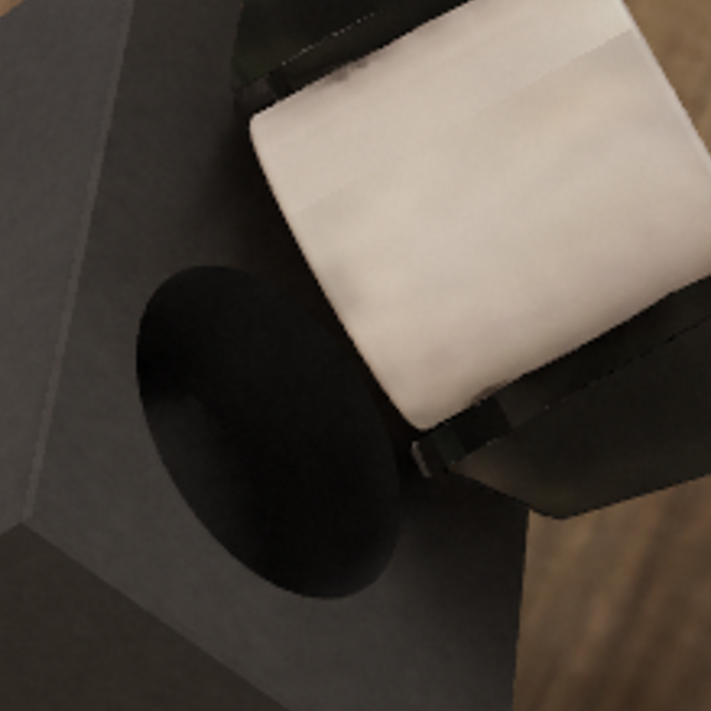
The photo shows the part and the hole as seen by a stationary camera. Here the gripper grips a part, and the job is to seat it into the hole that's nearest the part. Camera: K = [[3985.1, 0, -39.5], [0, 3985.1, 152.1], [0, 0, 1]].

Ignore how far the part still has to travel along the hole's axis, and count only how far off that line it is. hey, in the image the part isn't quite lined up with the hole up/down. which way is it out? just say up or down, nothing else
up
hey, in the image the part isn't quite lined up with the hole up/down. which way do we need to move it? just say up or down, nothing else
down
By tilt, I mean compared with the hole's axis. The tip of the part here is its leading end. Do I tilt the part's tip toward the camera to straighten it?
No.
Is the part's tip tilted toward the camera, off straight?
Yes.
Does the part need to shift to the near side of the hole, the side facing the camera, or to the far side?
near
